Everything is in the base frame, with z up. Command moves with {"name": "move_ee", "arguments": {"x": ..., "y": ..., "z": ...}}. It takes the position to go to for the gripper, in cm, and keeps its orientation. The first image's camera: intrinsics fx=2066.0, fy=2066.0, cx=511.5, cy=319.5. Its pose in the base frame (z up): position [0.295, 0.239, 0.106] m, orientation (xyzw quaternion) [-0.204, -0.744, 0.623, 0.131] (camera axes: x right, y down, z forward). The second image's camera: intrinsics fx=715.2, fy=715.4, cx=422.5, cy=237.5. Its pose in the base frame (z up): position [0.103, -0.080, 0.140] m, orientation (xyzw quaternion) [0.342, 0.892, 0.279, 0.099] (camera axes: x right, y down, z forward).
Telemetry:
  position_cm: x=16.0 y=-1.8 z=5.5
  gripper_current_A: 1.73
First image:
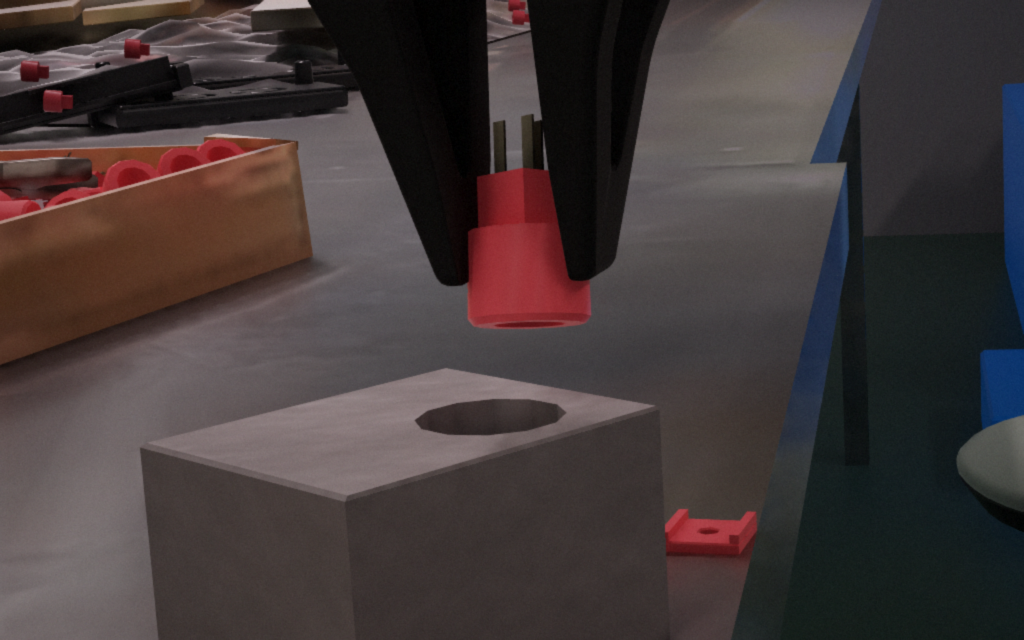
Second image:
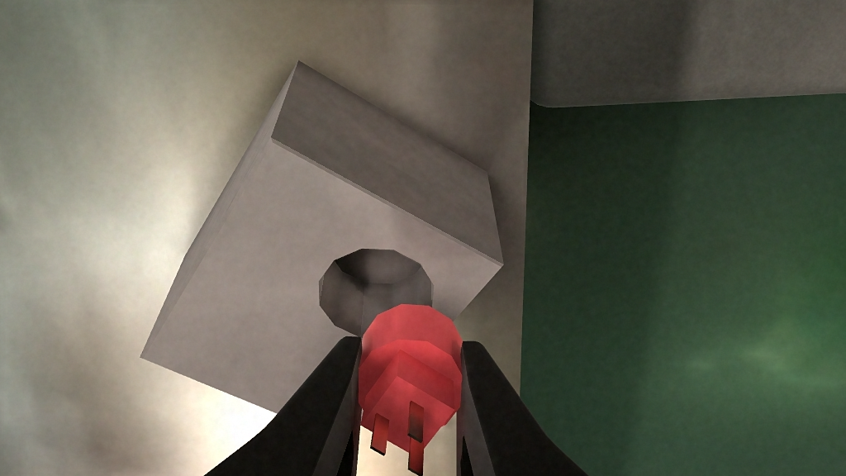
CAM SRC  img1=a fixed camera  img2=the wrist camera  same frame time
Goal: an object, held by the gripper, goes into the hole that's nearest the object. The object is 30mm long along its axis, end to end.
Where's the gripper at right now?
x=16.0 y=-1.8 z=5.5
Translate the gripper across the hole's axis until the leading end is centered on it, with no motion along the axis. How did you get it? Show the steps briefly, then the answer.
Now at x=16.0 y=-1.8 z=5.5
Move by x=0.5 y=-0.5 z=0.0
x: 16.0 + 0.5 = 16.5
y: -1.8 - 0.5 = -2.3
z: 5.5 + 0.0 = 5.5
So: {"name": "move_ee", "arguments": {"x": 16.5, "y": -2.3, "z": 5.5}}
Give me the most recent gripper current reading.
1.73 A
